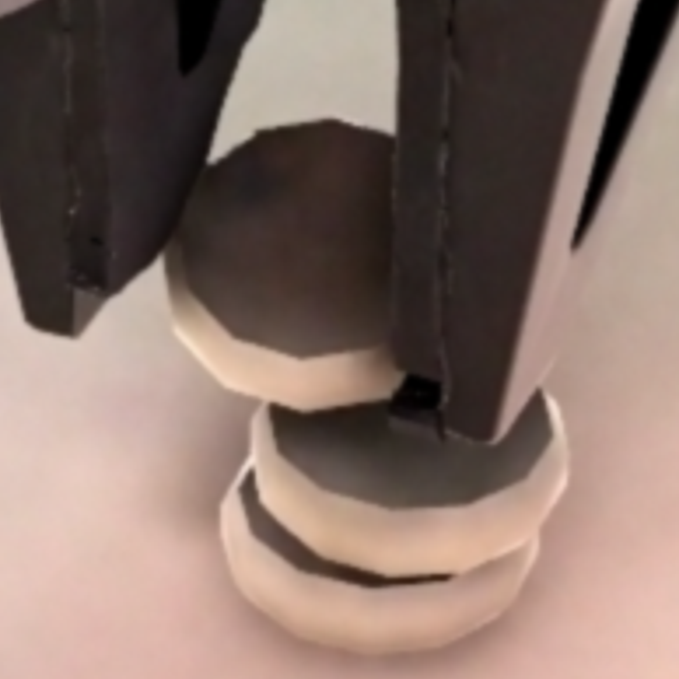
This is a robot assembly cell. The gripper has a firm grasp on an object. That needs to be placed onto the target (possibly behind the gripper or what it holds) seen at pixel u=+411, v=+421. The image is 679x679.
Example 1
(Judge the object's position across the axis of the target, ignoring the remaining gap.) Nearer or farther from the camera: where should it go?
nearer
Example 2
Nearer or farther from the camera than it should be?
farther
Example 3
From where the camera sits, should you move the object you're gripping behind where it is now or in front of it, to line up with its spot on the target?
In front
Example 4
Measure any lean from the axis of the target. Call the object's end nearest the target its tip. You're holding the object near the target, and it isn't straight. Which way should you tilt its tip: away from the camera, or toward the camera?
toward
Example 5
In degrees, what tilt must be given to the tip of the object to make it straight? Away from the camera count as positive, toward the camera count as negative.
-22°
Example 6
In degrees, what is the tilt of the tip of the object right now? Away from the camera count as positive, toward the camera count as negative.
+22°
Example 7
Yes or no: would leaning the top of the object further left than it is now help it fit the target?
no
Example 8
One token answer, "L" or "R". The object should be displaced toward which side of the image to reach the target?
R
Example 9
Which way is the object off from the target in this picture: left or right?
left
